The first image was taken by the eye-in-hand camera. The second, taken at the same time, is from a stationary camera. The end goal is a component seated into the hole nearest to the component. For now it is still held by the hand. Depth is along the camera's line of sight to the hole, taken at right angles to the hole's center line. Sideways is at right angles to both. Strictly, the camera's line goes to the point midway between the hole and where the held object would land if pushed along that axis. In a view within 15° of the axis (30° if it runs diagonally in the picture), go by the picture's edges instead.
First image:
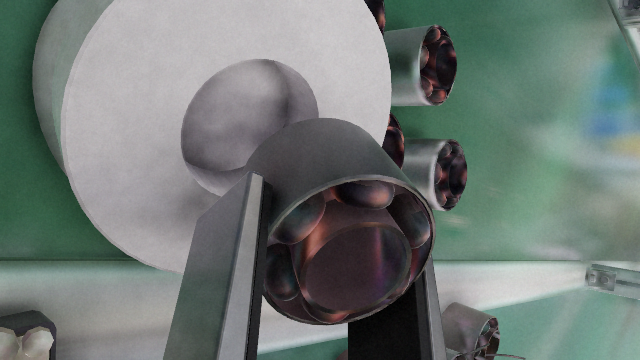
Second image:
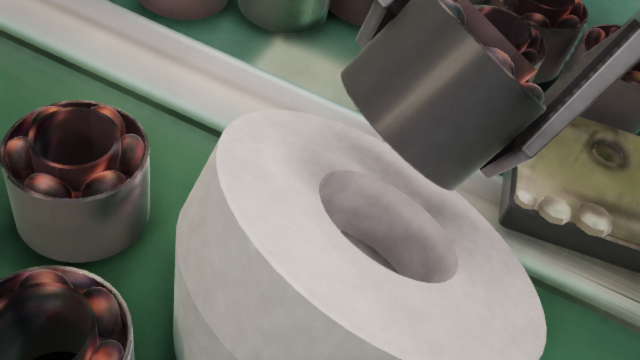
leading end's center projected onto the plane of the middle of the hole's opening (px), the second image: [357, 190]
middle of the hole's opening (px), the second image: [389, 222]
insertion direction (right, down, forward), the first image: [-0.50, -0.43, 0.75]
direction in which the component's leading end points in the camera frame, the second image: [-0.68, 0.66, 0.32]
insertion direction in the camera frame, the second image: [-0.49, 0.75, 0.45]
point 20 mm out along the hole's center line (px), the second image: [429, 169]
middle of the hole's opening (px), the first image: [254, 133]
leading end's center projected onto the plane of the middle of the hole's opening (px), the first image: [281, 158]
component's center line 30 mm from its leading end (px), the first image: [347, 252]
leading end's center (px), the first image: [314, 188]
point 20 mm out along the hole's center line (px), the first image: [283, 158]
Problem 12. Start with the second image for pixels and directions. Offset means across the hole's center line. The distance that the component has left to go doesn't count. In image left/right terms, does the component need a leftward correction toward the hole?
No
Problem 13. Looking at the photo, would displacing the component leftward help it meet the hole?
No
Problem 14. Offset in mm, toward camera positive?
-5.3 mm
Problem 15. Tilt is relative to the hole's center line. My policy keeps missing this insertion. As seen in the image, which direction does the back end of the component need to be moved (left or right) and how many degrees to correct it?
Left, 11 degrees
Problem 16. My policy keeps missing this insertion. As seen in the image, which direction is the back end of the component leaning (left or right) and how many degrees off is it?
Right, 11 degrees
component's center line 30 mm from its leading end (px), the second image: [480, 52]
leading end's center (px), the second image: [398, 130]
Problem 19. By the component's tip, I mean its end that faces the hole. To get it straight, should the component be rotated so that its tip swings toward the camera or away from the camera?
Away from the camera
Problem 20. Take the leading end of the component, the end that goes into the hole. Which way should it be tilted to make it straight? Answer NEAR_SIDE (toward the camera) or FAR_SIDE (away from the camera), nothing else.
FAR_SIDE
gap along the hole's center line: 22.2 mm
